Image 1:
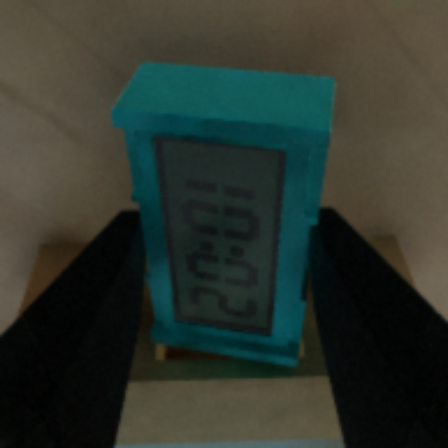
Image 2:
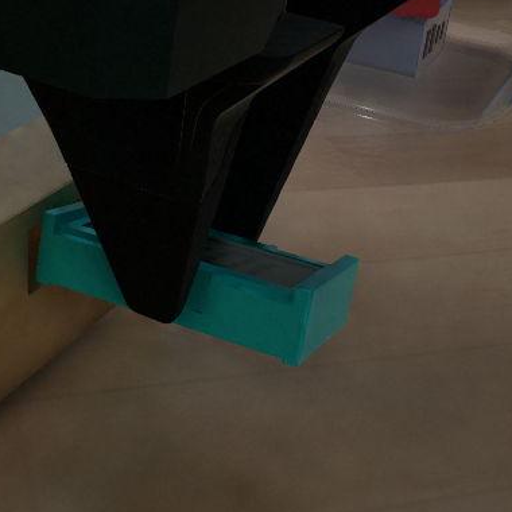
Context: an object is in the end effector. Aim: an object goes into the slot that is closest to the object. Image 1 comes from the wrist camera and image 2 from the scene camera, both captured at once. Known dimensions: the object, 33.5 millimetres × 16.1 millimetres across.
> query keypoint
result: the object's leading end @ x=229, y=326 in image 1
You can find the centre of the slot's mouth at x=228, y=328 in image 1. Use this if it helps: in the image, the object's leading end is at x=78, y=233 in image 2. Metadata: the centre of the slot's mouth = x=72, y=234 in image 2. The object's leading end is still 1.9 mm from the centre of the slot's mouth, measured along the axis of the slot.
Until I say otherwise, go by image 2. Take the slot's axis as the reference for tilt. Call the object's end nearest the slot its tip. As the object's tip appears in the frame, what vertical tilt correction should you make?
Tip tilted up
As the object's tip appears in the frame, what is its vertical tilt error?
Tip tilted down
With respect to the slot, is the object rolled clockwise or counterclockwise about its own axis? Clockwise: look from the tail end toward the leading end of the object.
clockwise
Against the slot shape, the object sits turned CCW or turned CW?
CW
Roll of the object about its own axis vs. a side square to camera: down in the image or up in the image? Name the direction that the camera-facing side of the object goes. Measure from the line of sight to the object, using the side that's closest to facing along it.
down
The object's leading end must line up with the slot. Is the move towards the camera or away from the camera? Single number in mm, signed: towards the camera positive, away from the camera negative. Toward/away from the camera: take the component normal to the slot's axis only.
-1
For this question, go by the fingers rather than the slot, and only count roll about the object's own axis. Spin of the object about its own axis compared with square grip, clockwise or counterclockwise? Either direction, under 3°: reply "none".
clockwise
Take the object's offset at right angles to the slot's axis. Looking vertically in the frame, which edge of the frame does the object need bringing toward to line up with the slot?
The bottom edge
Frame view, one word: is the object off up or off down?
up
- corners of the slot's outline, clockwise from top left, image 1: x=159, y=302, x=295, y=299, x=305, y=356, x=155, y=360
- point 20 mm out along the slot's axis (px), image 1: x=229, y=271
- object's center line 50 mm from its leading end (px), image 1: x=227, y=154
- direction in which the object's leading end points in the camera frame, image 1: [0.02, 0.73, 0.68]
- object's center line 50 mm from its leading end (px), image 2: x=276, y=293
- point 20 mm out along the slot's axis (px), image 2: x=145, y=259
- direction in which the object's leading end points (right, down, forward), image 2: [-0.89, -0.25, 0.38]
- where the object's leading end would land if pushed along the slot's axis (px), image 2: x=72, y=231
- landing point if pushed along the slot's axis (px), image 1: x=229, y=331
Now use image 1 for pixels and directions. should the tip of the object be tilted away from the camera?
no
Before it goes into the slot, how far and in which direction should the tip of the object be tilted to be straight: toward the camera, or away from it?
2° toward the camera
